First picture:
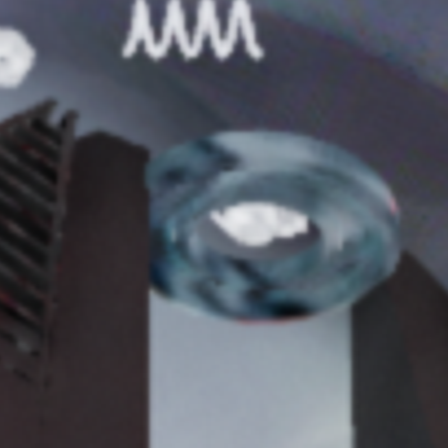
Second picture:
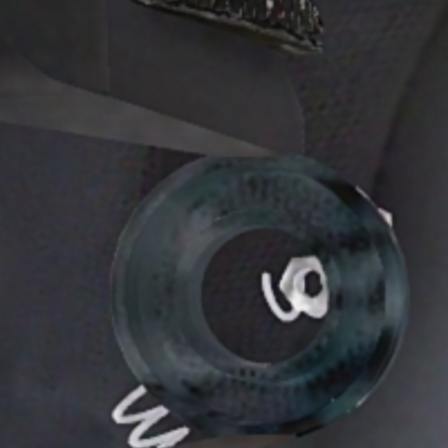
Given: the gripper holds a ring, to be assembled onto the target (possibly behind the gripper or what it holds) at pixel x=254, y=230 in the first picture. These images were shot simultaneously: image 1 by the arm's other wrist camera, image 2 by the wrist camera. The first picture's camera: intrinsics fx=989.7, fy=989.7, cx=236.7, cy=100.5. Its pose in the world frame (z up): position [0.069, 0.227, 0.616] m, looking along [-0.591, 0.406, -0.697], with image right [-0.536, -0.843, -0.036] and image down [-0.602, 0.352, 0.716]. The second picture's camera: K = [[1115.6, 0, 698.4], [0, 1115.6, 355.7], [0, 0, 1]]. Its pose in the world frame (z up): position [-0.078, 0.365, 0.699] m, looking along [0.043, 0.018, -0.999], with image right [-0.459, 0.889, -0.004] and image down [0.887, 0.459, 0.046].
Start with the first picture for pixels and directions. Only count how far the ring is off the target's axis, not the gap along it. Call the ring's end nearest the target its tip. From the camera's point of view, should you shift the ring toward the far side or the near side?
The far side
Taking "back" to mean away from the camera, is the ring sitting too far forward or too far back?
too far forward
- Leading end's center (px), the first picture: [258, 222]
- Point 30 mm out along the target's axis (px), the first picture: [249, 385]
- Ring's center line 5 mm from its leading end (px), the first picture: [258, 246]
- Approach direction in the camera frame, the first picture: [0.04, -0.72, 0.70]
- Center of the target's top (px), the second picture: [307, 282]
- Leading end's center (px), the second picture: [269, 296]
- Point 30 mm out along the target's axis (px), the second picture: [233, 278]
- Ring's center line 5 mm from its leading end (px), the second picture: [257, 295]
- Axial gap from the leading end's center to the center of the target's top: 3 mm
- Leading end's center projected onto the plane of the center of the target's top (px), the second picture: [275, 296]
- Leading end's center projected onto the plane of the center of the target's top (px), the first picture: [259, 210]
